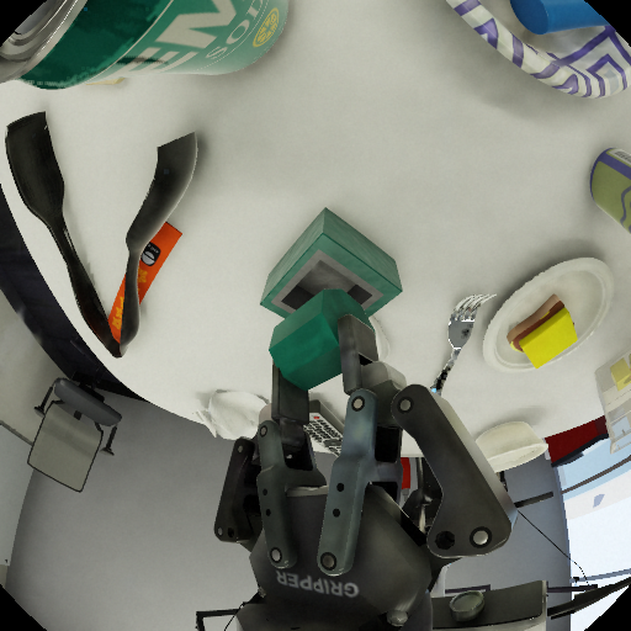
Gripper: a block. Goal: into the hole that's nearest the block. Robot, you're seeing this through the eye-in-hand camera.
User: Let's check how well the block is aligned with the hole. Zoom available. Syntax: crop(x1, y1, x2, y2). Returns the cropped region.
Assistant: crop(260, 240, 470, 450)
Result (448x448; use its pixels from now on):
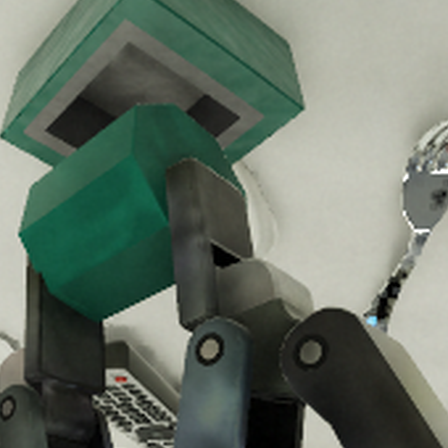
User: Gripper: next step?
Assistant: Roll the block 6° counterclockwise, as seen from its rear end. Then guide it straight in.
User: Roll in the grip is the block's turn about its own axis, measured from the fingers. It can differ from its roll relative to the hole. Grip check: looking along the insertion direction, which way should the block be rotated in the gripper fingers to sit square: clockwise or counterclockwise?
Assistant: Clockwise
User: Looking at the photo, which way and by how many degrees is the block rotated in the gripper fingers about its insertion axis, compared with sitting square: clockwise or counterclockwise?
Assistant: counterclockwise, 5°
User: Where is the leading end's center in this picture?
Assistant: [140, 159]
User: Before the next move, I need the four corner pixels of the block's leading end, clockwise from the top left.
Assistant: [65, 175], [169, 98], [220, 142], [115, 210]
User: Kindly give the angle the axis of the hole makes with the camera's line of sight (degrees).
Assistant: 42°
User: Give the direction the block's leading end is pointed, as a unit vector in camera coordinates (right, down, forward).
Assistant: [0.09, -0.69, 0.72]
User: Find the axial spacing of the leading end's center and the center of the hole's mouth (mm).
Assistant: 14.5 mm
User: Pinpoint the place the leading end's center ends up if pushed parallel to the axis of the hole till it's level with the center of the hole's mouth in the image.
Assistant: [142, 123]
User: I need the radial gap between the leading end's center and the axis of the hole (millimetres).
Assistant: 0.5 mm
